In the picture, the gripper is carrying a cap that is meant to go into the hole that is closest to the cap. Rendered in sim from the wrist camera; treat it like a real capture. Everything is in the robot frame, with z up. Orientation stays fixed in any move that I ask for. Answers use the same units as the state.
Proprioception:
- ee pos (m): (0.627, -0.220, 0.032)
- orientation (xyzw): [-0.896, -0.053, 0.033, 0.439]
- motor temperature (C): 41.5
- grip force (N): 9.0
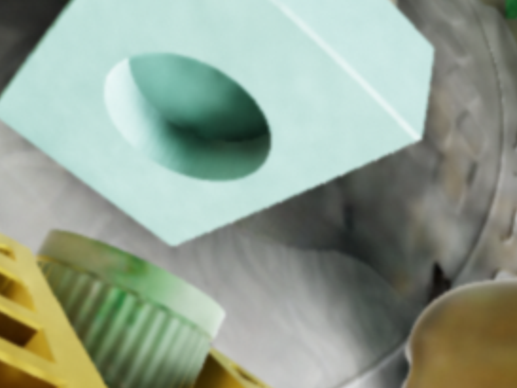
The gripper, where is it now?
(0.627, -0.220, 0.032)
